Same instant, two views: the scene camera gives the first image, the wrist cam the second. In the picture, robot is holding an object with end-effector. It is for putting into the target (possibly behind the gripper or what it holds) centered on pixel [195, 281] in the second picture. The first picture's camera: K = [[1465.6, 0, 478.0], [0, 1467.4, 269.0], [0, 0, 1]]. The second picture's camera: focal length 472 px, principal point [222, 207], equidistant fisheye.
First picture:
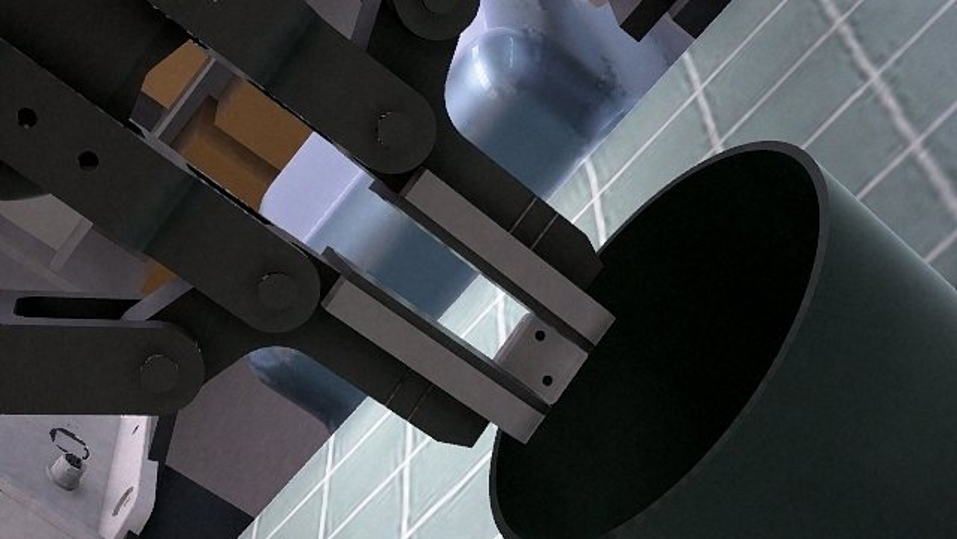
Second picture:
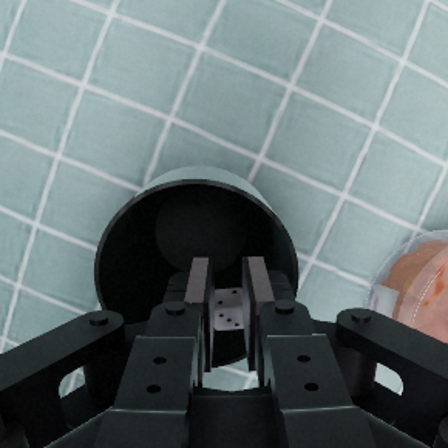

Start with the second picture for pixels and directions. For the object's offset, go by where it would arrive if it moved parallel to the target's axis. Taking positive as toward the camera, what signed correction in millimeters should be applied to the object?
+4.6 mm
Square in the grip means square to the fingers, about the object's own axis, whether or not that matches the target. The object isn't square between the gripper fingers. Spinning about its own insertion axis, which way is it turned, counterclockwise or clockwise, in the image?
counterclockwise
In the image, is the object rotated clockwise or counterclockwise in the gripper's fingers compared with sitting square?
counterclockwise
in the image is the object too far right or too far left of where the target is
too far right
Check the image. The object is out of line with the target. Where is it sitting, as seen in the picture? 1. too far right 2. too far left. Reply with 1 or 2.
1
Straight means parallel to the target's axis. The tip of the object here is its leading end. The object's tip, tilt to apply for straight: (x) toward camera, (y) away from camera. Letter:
y
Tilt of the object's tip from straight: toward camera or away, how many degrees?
Toward, 17.2°
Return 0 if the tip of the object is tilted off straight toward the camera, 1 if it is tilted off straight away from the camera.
0
